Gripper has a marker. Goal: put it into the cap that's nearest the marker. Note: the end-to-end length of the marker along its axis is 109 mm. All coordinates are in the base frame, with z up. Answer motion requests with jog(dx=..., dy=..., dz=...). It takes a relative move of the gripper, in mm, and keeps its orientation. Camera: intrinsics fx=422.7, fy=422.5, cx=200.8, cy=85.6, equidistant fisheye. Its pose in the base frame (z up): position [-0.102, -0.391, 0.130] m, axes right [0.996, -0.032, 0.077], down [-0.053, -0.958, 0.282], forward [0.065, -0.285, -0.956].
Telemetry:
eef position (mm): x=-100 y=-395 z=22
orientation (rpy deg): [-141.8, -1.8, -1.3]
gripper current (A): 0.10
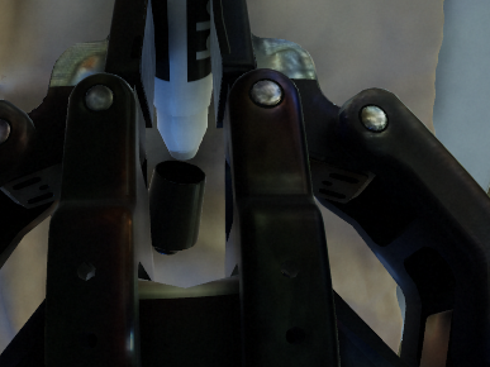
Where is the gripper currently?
x=-100 y=-395 z=22
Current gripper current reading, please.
0.10 A
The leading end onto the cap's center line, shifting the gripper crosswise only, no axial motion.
jog(dx=0, dy=0, dz=3)
